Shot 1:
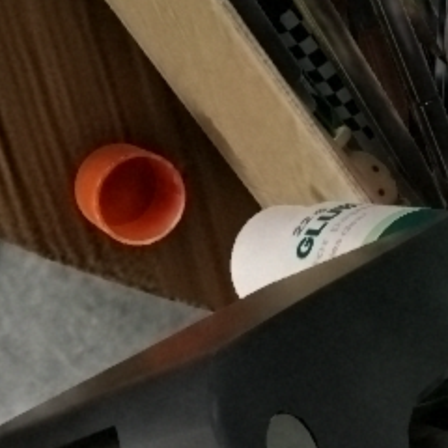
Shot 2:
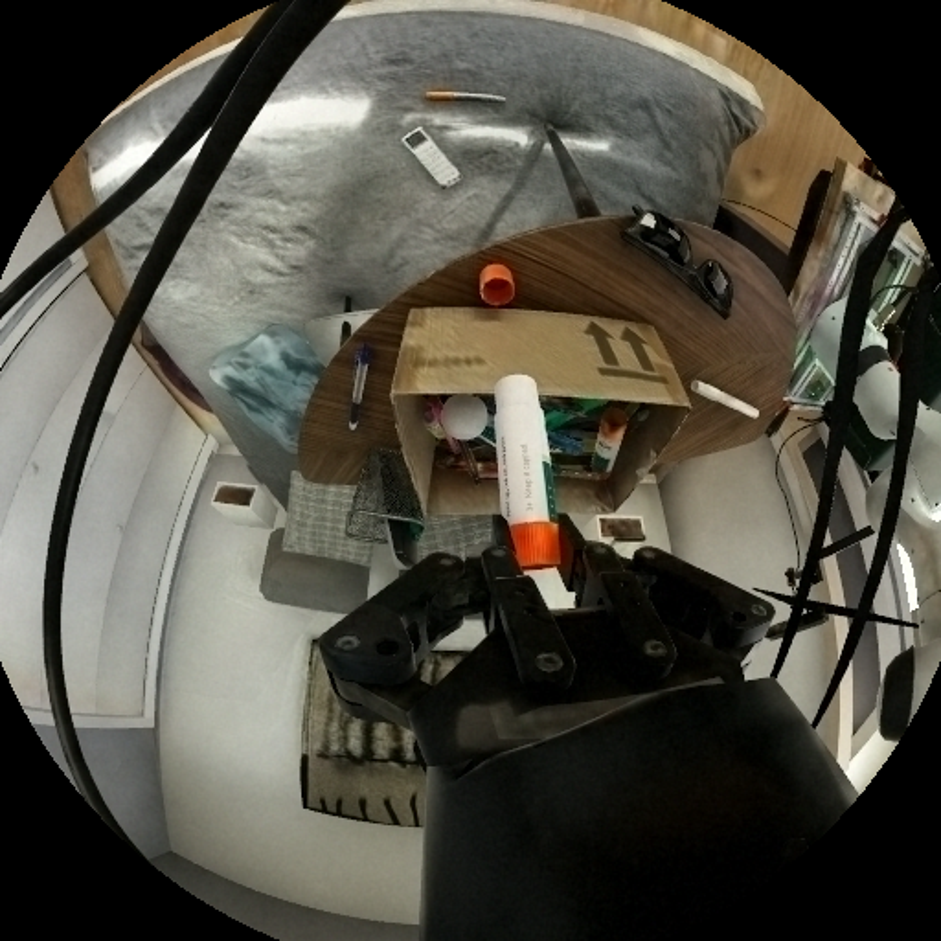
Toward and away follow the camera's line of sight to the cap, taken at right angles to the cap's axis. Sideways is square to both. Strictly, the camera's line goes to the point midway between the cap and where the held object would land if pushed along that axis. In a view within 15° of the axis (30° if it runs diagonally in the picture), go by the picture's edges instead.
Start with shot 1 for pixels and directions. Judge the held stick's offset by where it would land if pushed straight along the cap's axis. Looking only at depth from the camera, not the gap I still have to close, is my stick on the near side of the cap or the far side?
It's on the near side.
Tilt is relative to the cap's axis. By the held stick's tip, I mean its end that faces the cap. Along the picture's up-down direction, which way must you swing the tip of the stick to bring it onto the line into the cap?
Upward
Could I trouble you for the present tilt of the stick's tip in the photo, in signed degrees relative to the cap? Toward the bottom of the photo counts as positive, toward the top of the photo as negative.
+8°
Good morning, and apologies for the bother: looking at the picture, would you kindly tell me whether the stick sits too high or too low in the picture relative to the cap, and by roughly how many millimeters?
Too high, by 3 mm
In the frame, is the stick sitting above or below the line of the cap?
Above
